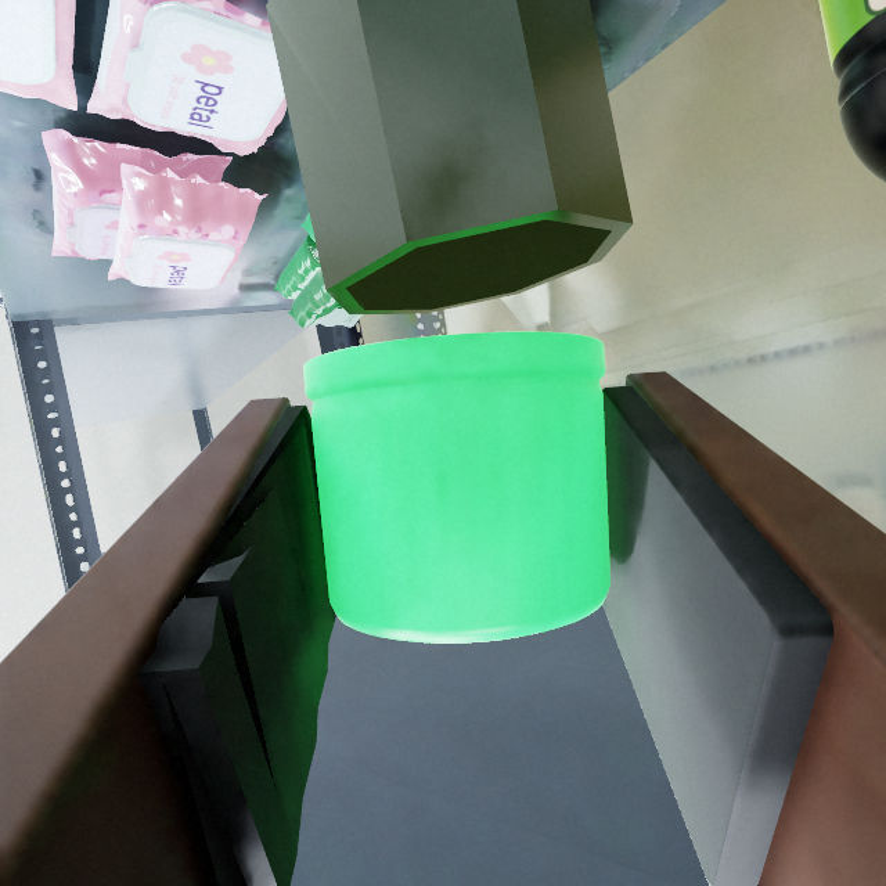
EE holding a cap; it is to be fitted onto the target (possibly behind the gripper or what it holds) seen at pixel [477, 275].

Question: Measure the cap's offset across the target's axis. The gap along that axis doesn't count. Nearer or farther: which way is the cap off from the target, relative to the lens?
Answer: Farther
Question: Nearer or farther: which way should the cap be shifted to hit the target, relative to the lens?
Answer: Nearer
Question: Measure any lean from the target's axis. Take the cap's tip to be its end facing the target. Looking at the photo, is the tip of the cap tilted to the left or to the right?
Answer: To the right.
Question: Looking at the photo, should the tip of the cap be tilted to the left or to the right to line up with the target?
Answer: To the left.
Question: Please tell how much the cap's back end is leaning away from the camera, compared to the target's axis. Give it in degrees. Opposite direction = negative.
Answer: -1
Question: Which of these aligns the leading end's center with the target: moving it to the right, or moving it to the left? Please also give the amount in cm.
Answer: Right, 0.37 cm
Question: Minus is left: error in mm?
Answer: -3.7 mm
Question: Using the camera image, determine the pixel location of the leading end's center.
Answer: (452, 358)
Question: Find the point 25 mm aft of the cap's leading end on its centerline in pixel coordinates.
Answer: (469, 597)
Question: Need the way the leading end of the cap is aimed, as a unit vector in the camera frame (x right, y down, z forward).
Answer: [-0.07, -1.00, -0.02]
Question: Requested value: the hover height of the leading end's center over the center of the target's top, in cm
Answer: 0.49 cm
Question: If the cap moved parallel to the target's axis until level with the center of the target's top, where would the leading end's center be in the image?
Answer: (443, 311)
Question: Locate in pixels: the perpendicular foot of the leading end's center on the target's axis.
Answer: (489, 333)
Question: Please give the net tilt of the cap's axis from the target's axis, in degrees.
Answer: 8°
